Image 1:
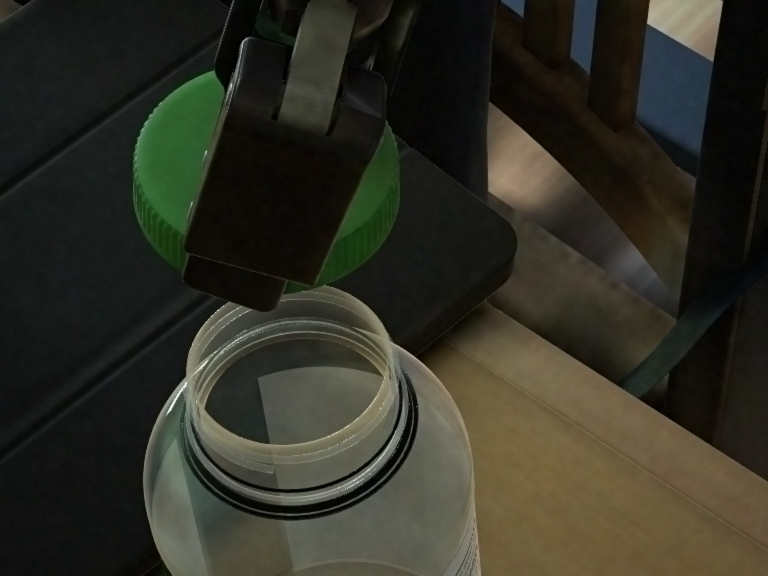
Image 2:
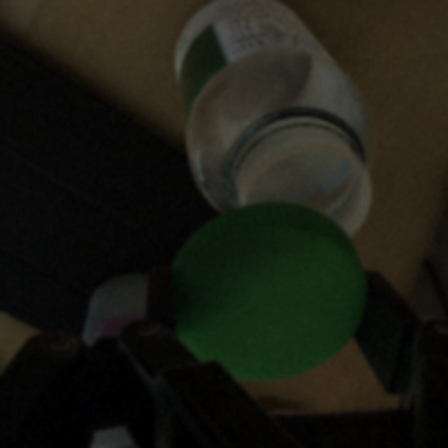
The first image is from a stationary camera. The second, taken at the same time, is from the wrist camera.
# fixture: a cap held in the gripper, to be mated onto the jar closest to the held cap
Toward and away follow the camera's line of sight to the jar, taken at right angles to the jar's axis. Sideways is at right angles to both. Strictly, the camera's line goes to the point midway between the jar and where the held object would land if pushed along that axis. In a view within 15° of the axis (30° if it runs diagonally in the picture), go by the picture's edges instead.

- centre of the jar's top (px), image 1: (289, 363)
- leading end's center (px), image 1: (266, 190)
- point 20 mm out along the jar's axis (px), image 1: (280, 310)
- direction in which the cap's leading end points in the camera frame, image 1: [-0.03, 0.62, 0.78]
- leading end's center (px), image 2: (266, 288)
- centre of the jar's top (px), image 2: (308, 206)
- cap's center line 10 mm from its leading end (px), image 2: (270, 309)
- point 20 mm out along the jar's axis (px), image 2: (322, 242)
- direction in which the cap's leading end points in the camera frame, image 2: [0.01, -0.61, 0.79]
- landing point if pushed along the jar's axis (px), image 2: (249, 218)
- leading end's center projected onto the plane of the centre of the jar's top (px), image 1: (283, 289)

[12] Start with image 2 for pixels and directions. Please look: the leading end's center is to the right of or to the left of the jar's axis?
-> left

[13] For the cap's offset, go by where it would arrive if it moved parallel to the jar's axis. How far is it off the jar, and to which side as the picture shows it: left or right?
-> 21.4 mm to the left

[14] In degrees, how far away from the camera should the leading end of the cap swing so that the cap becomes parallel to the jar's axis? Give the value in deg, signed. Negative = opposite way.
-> -5.8
